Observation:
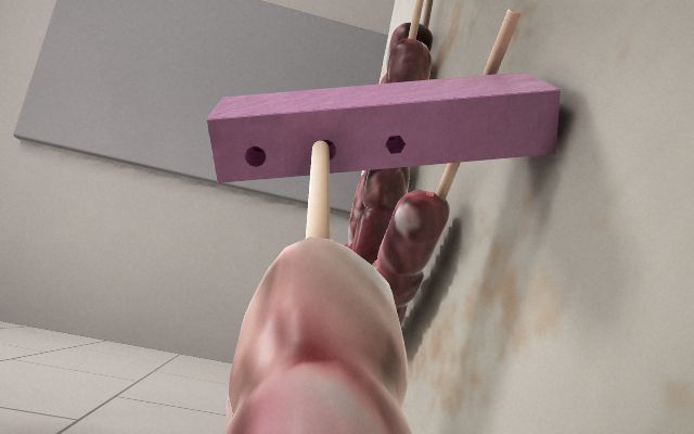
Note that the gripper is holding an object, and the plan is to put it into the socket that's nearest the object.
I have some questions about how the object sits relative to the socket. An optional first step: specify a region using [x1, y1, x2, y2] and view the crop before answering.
[270, 100, 380, 210]
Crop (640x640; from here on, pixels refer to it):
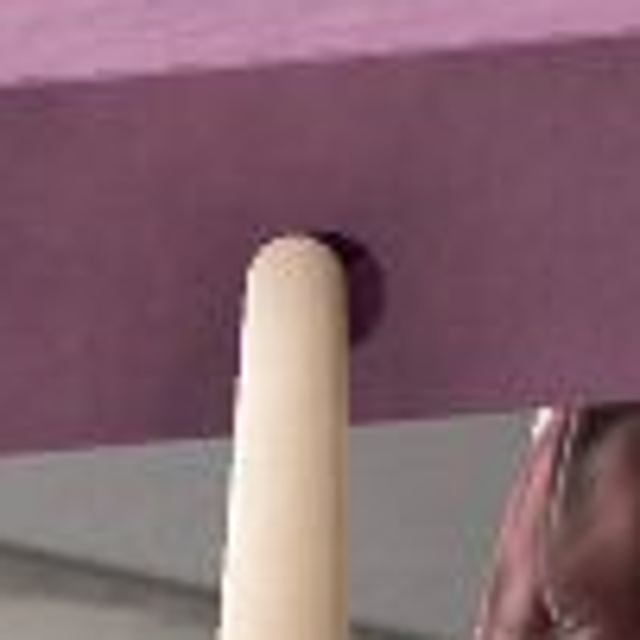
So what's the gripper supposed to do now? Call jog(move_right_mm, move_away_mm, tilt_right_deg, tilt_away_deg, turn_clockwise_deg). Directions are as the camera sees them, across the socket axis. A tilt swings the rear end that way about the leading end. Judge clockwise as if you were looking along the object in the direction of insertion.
jog(1.2, 1.4, 1, 1, 0)
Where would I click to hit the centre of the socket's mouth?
(324, 294)
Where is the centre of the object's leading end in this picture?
(296, 279)
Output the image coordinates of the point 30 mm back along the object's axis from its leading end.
(291, 511)
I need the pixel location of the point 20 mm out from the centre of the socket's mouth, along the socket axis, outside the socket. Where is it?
(330, 441)
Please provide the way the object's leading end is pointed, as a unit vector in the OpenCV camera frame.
[-0.04, -0.38, 0.92]
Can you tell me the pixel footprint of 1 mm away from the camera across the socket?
21.9
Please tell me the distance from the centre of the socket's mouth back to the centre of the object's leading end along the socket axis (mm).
2.5 mm
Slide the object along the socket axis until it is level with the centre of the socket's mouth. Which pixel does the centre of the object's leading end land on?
(296, 263)
